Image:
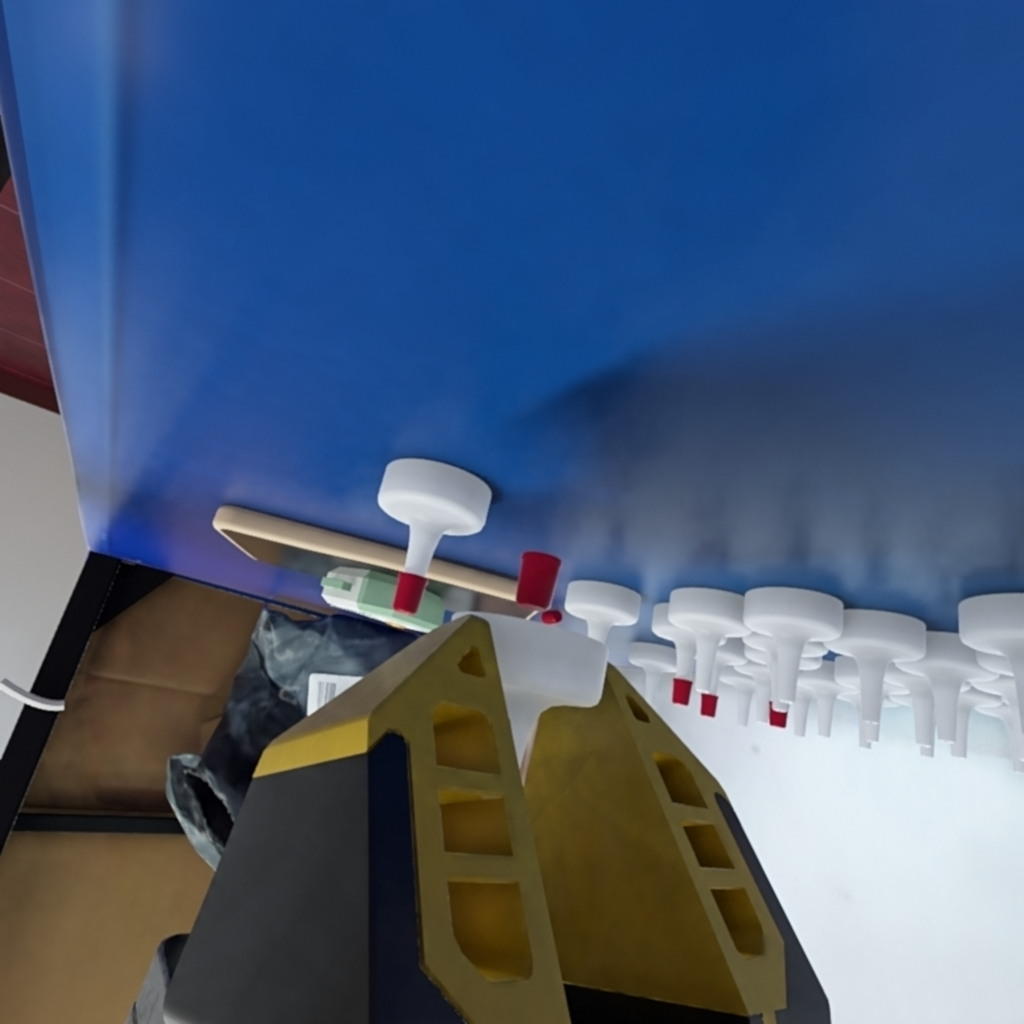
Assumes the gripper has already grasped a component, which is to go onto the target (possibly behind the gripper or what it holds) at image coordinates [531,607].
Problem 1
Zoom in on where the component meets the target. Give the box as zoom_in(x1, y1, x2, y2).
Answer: zoom_in(420, 530, 670, 780)
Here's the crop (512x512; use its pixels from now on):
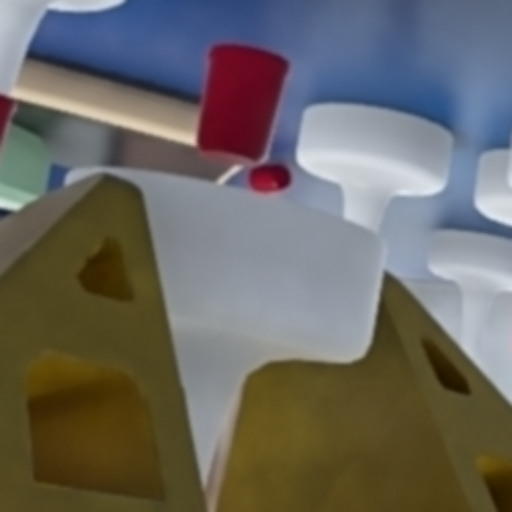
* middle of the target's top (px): [229, 159]
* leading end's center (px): [225, 210]
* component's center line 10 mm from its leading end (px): [204, 312]
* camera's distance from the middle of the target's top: 12.3 cm
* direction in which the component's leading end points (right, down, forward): [0.22, -0.92, 0.32]
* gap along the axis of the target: 4 mm
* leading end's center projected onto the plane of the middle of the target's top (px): [234, 166]
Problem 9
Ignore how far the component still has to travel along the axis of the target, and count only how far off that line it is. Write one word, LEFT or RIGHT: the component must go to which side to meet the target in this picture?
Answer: LEFT
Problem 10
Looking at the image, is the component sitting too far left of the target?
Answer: No
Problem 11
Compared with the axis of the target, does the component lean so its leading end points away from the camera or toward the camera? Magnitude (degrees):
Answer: 0 deg
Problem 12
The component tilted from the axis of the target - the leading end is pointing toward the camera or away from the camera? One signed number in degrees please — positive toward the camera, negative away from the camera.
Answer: 0
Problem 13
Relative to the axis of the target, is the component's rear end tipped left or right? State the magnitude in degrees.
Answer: 0 deg
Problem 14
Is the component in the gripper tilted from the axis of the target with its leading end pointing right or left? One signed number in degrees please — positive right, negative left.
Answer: 0
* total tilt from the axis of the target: 0 deg
